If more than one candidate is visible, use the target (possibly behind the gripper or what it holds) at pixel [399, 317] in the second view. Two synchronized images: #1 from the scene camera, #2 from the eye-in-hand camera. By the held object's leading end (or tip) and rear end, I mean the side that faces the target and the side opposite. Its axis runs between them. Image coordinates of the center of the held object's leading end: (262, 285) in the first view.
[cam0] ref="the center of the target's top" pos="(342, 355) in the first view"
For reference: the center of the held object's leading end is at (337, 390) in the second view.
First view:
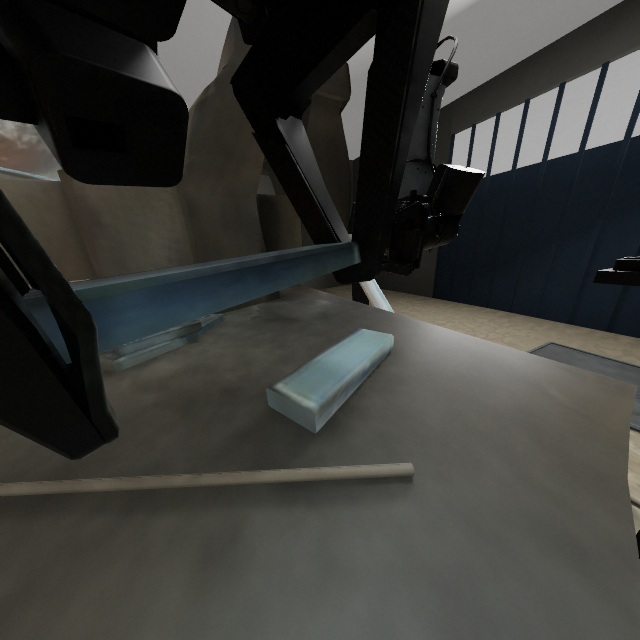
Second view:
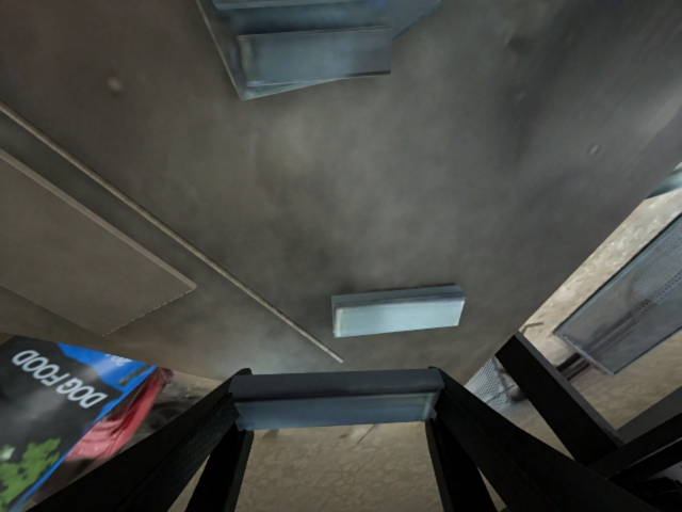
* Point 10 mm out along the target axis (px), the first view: (342, 331)
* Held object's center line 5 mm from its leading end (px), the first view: (257, 263)
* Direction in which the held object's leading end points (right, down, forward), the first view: [0.11, 0.93, 0.36]
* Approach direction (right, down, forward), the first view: [0.05, 0.95, 0.31]
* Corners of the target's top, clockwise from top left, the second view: (332, 305), (467, 293), (457, 327), (333, 340)
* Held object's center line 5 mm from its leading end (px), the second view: (337, 405)
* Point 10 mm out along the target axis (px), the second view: (407, 333)
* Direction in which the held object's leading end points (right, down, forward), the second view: [-0.05, -0.48, 0.87]
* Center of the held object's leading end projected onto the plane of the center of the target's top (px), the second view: (328, 321)
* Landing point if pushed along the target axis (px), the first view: (278, 400)
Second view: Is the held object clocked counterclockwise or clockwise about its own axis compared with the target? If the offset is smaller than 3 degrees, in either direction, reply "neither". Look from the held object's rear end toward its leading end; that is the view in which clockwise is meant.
neither
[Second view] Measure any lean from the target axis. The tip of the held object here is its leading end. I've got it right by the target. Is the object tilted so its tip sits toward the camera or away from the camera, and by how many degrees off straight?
Tip away from the camera, 2°
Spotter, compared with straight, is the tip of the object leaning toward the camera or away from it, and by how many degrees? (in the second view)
Away from the camera, 2°
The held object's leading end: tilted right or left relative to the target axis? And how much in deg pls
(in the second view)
Right, 4 degrees
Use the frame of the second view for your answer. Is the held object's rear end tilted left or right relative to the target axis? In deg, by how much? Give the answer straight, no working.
Left, 4 degrees
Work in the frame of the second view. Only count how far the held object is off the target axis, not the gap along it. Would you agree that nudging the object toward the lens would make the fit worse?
Yes
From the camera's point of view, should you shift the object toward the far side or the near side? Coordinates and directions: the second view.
The far side
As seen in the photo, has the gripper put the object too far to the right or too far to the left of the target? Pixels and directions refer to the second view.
It has put it too far to the left.
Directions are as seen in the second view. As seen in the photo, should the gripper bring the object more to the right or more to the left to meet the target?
It should bring it more to the right.
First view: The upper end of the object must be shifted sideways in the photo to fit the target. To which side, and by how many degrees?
Right, 3°
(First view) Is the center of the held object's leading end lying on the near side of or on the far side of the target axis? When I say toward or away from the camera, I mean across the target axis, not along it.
Near side
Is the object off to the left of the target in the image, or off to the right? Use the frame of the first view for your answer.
It's off to the left.
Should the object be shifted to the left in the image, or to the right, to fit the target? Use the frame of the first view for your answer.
It should be shifted to the right.
